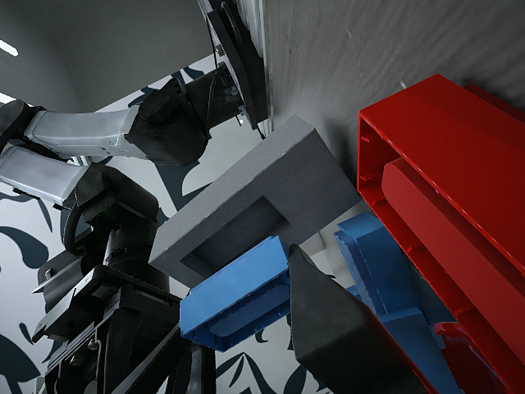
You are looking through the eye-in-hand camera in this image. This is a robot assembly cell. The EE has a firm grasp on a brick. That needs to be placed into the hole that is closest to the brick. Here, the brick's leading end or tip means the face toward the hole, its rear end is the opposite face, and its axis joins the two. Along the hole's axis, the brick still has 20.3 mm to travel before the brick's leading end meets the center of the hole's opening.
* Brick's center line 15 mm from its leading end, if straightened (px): (247, 295)
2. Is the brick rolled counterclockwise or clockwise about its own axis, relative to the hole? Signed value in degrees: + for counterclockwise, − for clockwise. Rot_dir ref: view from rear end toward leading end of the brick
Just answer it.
-1
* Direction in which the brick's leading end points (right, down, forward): [-0.22, -0.57, 0.79]
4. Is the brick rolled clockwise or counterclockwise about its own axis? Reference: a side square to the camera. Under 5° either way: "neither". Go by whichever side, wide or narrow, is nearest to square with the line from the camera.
Counterclockwise
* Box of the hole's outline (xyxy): [178, 194, 295, 286]
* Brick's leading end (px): (243, 273)
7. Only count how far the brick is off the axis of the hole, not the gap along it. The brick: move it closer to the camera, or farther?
Closer
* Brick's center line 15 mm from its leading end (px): (248, 297)
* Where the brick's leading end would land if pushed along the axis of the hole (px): (239, 249)
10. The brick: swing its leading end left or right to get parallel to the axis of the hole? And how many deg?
1° right
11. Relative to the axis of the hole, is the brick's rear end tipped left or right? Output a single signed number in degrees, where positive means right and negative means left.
1
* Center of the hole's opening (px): (238, 244)
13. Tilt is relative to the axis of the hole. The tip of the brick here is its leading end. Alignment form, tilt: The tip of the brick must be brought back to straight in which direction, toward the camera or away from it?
The tip must be brought back 6° away from the camera.
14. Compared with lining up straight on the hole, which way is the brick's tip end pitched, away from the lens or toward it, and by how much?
Toward the lens, 6°
